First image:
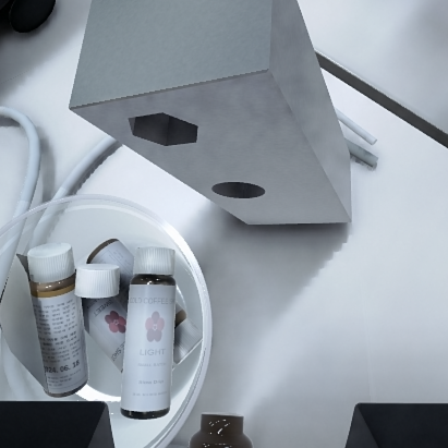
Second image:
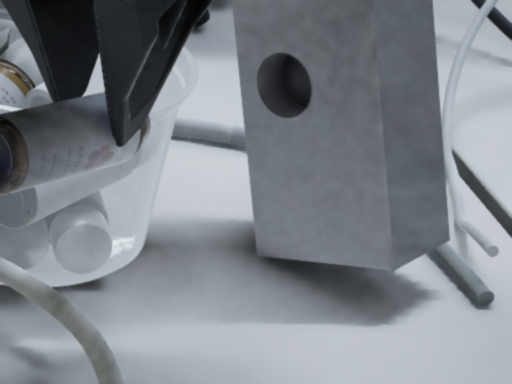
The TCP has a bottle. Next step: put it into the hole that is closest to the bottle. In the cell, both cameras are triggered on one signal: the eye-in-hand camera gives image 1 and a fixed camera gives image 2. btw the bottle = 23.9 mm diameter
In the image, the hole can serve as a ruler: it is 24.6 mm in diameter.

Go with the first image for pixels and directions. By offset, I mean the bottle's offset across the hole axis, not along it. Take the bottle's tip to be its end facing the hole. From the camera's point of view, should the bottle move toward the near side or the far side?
Toward the far side.
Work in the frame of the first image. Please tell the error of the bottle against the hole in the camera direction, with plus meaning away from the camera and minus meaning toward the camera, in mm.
-6.2 mm
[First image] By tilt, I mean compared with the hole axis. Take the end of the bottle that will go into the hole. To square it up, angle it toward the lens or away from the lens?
Toward the lens
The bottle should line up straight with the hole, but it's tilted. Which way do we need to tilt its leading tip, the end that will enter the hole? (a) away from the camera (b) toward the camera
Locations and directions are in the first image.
b
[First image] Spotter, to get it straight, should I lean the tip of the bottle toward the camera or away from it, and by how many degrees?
Toward the camera, 5°
